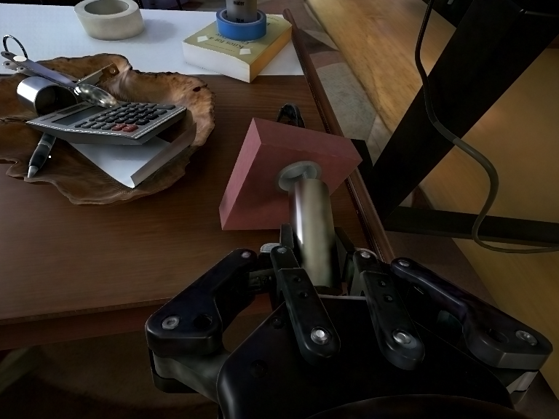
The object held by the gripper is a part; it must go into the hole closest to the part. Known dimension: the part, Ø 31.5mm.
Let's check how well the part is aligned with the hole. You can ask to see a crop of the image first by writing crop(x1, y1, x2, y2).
crop(220, 120, 410, 310)
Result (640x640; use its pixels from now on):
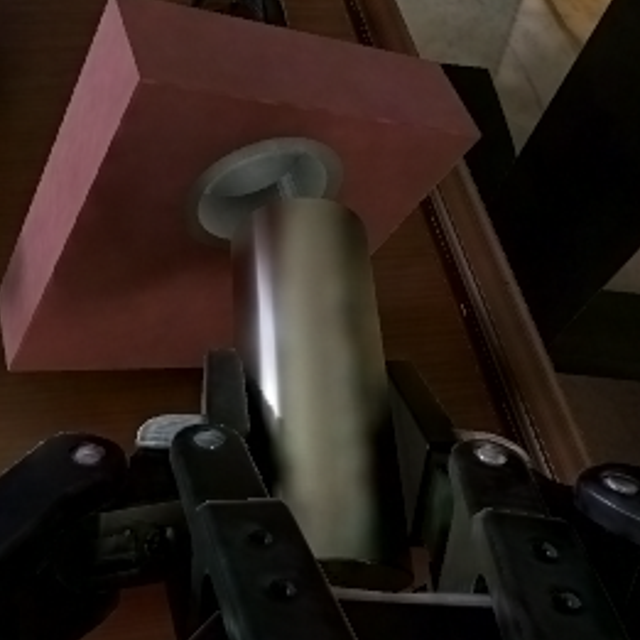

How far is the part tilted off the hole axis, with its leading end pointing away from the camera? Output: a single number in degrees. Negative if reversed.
7

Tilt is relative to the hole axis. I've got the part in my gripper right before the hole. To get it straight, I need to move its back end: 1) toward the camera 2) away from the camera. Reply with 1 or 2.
2

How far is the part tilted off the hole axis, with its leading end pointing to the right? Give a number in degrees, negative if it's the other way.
14

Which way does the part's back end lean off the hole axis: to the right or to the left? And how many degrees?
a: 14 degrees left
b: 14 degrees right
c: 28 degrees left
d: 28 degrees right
a

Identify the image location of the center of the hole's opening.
[262, 197]

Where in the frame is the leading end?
[298, 241]

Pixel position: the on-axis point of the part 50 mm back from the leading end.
[313, 440]

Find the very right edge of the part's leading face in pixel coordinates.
[366, 228]

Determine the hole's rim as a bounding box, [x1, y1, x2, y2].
[198, 150, 327, 239]

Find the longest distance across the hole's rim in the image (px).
135 px

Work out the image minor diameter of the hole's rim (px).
79 px

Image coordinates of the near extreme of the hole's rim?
[246, 158]

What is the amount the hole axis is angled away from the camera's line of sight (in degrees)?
54 degrees

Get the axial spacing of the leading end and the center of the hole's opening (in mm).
15.3 mm

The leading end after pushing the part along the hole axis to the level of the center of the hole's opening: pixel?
[278, 192]

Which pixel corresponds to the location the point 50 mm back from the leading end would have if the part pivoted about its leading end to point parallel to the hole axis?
[376, 436]

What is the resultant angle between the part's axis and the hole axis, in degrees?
15 degrees
